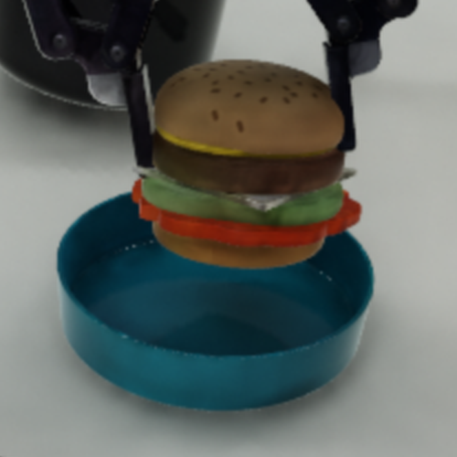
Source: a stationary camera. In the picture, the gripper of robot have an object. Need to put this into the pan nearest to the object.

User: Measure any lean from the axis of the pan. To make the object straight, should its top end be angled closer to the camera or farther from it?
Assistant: It should be angled closer to the camera.
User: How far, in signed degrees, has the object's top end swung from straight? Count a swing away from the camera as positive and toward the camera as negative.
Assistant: +12°
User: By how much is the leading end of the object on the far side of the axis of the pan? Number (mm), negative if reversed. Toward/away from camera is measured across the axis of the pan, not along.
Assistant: 2
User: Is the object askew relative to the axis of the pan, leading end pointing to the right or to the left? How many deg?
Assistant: Right, 1 degree
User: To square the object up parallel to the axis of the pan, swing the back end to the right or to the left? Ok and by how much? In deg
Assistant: Right, 1 degree
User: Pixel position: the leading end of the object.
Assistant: [237, 241]
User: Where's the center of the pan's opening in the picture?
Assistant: [218, 263]
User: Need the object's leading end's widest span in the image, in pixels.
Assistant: 164 px
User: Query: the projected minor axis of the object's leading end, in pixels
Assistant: 56 px
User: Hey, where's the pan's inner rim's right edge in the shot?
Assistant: [371, 278]
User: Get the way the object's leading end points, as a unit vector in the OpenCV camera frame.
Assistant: [-0.12, 0.94, 0.32]
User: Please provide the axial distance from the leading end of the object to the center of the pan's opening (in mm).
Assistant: 9 mm
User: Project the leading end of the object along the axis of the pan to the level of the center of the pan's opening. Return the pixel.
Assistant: [235, 261]
